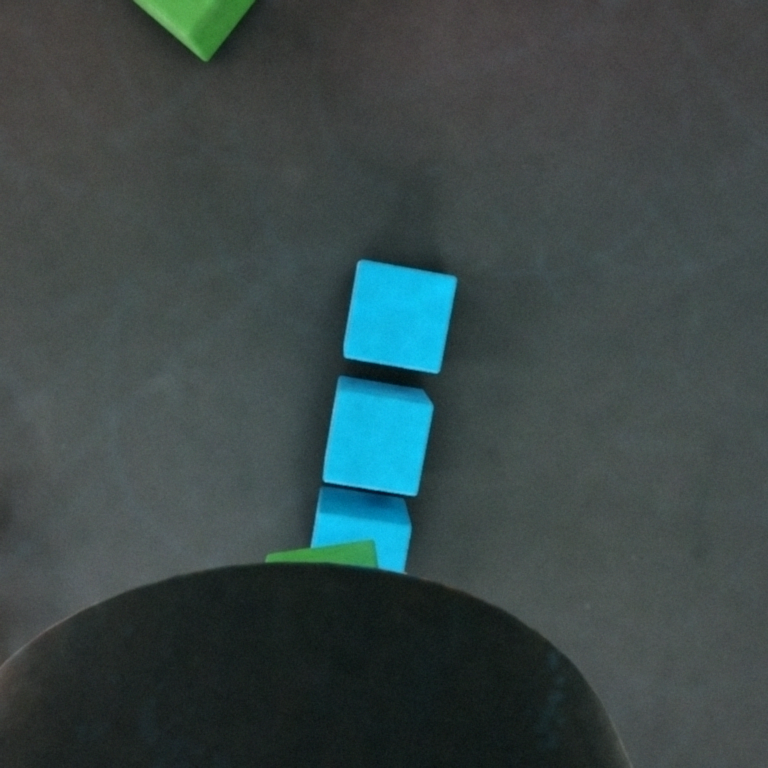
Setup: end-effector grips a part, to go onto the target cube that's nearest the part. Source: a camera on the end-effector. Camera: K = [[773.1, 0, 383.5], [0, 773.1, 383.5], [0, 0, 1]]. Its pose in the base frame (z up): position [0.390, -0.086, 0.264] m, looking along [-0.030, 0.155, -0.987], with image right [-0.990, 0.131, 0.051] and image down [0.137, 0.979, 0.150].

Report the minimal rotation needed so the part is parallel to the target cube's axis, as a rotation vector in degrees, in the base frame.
[-1, 0, 0]
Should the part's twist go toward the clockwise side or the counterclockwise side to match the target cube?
clockwise
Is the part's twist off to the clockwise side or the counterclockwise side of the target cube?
counterclockwise
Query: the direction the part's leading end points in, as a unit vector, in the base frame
[0.00, 0.02, -1.00]
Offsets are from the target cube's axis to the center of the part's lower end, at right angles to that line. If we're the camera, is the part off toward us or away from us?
toward us
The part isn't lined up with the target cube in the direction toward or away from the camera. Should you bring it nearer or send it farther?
Farther
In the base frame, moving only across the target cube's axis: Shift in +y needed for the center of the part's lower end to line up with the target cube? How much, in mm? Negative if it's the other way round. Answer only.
4
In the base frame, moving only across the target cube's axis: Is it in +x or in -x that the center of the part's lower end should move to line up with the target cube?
-x
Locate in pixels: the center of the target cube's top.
[357, 563]
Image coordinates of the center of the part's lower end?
[328, 596]
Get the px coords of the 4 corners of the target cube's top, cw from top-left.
[318, 511], [412, 525], [396, 614], [303, 601]
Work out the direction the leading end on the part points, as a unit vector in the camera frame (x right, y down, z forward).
[-0.05, -0.13, 0.99]
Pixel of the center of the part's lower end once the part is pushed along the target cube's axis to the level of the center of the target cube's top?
[330, 556]
